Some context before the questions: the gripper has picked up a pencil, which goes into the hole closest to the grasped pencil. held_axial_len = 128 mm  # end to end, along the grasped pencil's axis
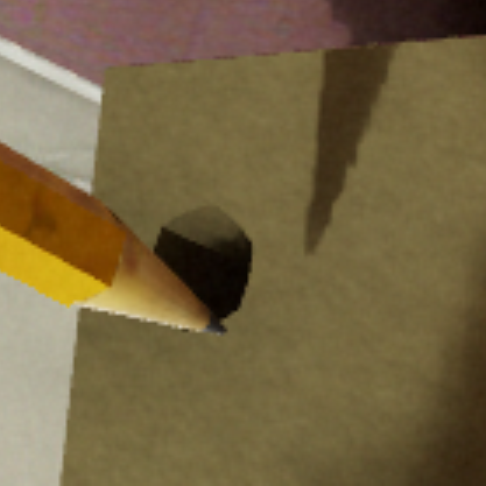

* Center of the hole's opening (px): (199, 266)
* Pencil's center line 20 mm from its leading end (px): (57, 238)
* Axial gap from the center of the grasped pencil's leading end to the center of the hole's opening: 0.008 m
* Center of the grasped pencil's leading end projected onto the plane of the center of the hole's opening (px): (278, 354)
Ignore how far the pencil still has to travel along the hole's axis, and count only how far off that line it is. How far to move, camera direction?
10 mm away from the camera.
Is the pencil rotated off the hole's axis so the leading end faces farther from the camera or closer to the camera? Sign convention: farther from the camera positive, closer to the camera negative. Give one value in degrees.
-5
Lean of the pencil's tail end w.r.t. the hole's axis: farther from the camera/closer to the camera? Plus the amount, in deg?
Farther, 5°
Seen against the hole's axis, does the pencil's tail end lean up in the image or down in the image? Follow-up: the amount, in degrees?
Up, 4°
